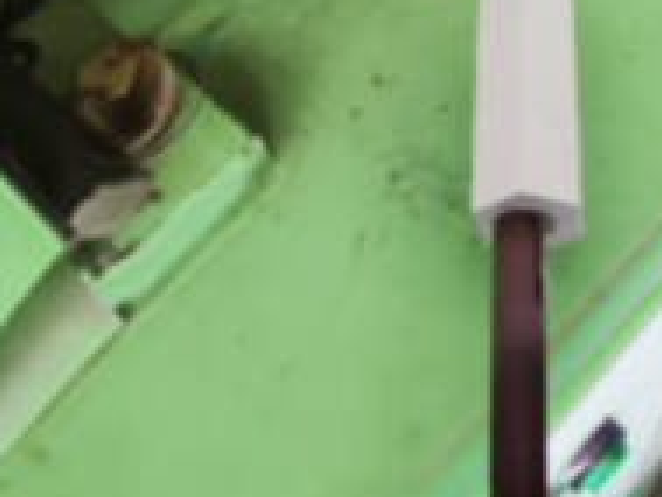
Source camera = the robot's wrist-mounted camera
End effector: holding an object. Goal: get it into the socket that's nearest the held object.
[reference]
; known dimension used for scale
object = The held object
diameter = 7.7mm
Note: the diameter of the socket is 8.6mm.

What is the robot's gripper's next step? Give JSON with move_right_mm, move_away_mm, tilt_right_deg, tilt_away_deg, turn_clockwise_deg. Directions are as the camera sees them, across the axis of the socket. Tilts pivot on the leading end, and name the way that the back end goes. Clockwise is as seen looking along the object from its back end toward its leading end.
{"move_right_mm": 1.6, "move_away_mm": 3.8, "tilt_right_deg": 0, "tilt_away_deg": 4, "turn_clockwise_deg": 0}
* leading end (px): x=518, y=224
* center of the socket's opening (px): x=528, y=224
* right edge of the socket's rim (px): x=557, y=224
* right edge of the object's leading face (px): x=544, y=224
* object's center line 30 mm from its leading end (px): x=518, y=411
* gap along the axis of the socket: 2.3 mm
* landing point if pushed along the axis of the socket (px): x=518, y=211
